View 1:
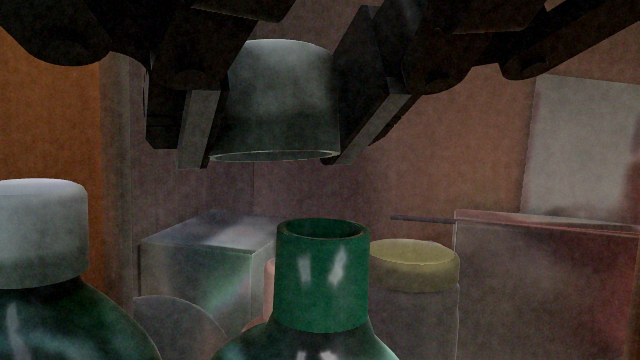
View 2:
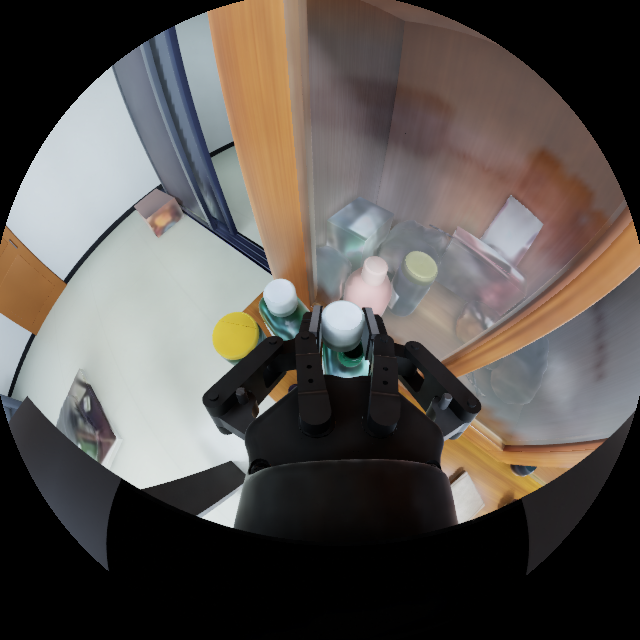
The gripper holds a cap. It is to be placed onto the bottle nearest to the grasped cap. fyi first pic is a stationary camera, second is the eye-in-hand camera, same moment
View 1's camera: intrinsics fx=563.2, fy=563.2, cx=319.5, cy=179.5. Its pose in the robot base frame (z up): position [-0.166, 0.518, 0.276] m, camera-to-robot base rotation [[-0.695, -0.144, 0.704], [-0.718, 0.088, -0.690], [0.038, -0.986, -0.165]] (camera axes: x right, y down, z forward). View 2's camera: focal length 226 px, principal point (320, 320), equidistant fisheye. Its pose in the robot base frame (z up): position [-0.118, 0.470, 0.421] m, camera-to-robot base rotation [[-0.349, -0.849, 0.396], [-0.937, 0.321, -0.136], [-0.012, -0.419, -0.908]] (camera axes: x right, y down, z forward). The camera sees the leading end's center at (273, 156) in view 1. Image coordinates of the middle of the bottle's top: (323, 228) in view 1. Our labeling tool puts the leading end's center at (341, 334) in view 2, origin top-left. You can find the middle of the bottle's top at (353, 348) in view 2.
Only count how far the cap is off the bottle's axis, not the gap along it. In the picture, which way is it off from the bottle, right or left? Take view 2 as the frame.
left

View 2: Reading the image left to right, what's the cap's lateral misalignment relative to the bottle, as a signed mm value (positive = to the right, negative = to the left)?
-12.1 mm

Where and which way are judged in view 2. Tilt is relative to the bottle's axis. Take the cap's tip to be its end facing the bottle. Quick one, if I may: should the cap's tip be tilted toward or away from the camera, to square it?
Away

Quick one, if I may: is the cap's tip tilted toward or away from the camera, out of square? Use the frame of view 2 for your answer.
Toward

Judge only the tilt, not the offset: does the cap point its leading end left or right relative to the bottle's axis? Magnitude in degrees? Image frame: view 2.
Right, 4°

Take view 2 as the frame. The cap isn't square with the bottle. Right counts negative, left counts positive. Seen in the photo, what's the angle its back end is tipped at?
4°
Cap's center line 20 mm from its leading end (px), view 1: (270, 71)
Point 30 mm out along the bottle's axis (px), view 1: (328, 99)
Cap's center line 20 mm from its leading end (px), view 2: (343, 318)
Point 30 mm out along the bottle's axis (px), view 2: (358, 335)
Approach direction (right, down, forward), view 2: [0.01, 0.42, 0.91]
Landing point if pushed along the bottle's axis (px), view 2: (339, 341)
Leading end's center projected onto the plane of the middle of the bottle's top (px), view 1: (272, 225)
